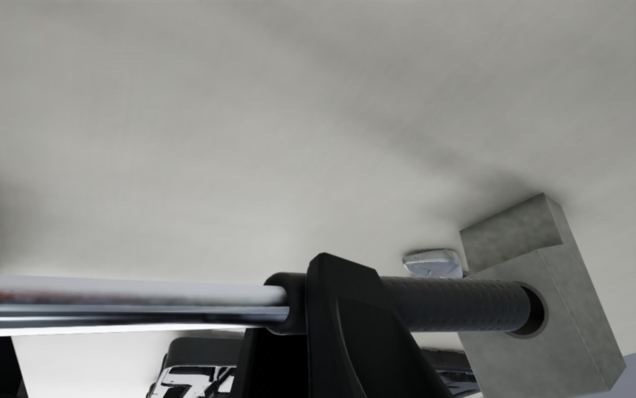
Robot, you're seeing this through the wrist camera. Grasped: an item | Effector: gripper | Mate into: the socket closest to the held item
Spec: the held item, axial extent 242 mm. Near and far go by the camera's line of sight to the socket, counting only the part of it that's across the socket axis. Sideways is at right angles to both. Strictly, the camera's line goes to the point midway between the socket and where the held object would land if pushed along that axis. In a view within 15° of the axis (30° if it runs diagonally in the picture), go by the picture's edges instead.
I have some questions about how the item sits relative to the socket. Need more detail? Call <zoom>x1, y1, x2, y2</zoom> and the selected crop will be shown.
<zoom>360, 188, 570, 398</zoom>
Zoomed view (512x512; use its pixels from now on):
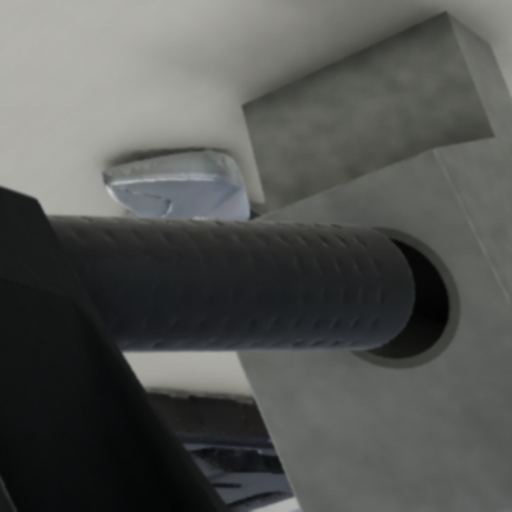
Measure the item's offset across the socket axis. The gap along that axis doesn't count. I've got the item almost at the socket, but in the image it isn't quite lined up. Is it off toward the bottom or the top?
top
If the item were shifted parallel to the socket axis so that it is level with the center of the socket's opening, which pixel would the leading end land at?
(389, 273)
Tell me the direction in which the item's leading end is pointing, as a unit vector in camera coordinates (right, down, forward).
[0.73, 0.16, 0.66]
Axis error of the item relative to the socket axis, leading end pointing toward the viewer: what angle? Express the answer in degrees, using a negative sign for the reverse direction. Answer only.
0
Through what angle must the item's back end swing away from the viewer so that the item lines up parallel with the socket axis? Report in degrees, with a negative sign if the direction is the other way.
0
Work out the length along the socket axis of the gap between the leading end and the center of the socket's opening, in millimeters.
17.2 mm
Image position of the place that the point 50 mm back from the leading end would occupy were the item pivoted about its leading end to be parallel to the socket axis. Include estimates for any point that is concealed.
(233, 335)
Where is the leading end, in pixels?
(356, 286)
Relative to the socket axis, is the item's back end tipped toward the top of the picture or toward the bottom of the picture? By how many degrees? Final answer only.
up, 10°
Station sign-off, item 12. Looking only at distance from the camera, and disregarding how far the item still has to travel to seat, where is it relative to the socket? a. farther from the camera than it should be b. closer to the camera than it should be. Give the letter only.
b
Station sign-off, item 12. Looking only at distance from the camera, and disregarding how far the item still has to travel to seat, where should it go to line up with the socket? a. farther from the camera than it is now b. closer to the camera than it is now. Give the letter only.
a
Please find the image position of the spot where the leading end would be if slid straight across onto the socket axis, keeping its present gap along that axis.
(352, 312)
